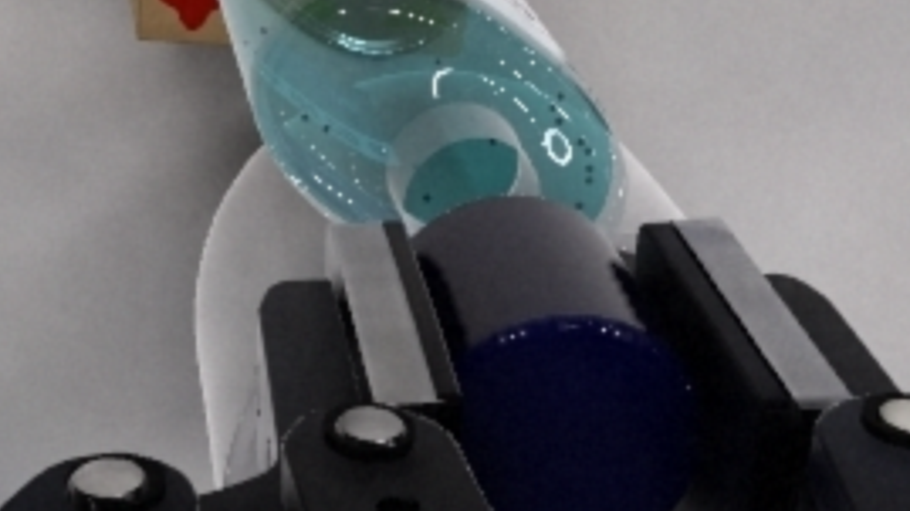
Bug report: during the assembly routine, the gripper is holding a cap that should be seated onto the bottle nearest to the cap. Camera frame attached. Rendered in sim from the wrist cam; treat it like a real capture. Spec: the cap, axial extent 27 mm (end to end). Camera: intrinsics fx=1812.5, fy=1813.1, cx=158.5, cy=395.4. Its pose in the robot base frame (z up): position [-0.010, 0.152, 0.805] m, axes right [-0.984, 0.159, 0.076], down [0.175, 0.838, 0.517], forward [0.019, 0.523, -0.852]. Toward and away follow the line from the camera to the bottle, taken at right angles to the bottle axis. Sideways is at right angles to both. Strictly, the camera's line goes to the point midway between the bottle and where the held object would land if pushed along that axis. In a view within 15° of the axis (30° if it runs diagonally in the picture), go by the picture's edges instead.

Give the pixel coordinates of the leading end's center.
[500, 309]
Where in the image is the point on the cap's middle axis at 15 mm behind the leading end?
[531, 385]
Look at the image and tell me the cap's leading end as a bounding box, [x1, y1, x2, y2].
[375, 193, 625, 418]
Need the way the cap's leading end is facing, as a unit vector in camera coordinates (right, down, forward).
[-0.02, -0.49, 0.87]
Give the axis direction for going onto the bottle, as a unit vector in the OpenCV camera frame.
[-0.08, -0.52, 0.85]
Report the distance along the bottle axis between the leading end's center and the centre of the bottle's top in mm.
37.3 mm
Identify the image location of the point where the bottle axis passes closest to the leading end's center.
[538, 325]
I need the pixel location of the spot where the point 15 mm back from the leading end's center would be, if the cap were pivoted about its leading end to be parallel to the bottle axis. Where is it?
[540, 390]
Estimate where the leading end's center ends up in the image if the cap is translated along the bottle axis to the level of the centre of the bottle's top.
[421, 151]
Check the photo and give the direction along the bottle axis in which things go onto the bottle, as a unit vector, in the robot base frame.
[0.00, 0.00, -1.00]
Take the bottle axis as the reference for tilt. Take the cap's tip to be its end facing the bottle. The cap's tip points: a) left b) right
b
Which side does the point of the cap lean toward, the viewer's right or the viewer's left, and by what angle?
The viewer's right, 2°
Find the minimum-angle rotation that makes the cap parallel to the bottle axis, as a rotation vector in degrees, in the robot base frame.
[-3, -3, 0]
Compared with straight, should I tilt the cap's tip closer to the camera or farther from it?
Closer to the camera.
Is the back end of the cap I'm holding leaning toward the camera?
Yes.
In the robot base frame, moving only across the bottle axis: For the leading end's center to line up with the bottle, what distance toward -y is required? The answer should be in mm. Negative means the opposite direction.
-2.5
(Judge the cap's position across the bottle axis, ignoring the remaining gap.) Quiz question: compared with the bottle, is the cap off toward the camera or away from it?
Toward it
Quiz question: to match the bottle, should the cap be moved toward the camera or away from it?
Away from it
